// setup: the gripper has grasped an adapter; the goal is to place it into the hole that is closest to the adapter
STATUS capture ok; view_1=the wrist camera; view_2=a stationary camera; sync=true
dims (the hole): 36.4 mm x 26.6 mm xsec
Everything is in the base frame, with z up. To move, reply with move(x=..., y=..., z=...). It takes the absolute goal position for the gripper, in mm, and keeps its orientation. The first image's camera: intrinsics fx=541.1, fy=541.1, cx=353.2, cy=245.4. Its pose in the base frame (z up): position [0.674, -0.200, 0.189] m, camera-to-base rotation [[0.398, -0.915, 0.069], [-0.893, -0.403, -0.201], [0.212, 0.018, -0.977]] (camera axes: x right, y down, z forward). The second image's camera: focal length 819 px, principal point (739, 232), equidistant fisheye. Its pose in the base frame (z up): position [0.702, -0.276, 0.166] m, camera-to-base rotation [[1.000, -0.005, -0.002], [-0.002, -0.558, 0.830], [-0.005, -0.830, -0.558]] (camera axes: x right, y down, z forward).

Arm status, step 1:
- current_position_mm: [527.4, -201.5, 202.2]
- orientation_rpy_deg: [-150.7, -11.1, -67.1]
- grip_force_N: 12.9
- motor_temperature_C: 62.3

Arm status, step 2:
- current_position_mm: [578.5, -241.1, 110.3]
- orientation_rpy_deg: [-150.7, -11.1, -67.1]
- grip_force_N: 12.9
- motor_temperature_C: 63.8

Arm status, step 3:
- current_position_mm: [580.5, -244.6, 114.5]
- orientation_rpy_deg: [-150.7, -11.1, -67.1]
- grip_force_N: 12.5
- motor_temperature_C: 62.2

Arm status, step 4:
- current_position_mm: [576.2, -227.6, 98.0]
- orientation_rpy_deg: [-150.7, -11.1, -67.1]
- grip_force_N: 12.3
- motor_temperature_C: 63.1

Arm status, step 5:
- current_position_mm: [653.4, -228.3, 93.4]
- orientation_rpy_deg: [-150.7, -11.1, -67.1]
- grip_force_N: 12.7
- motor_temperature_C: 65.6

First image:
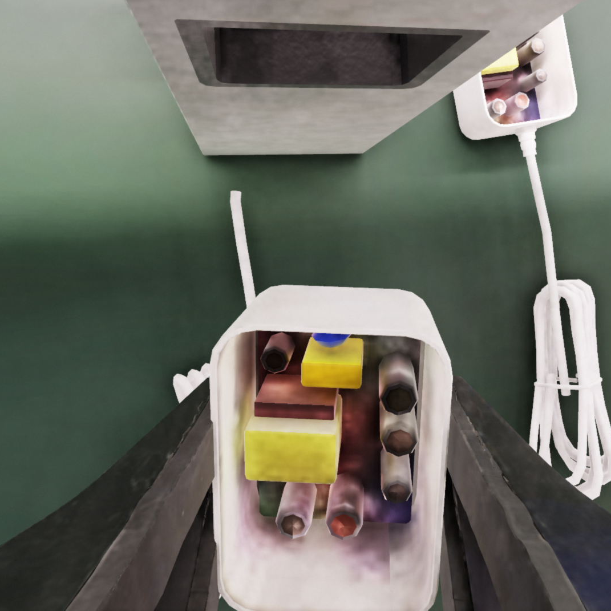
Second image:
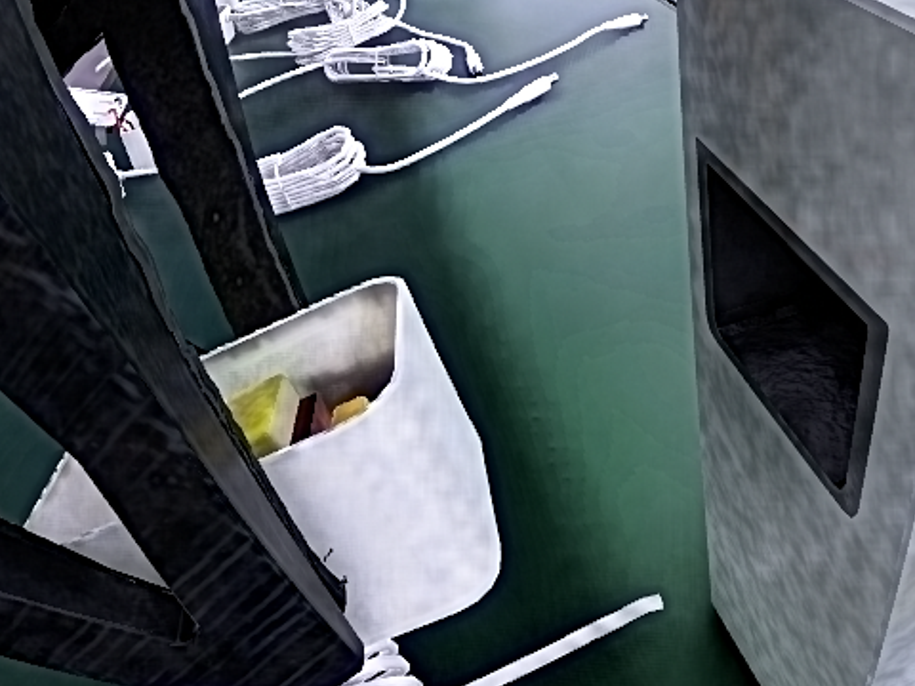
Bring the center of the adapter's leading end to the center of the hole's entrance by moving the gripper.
move(x=687.7, y=-211.2, z=91.5)
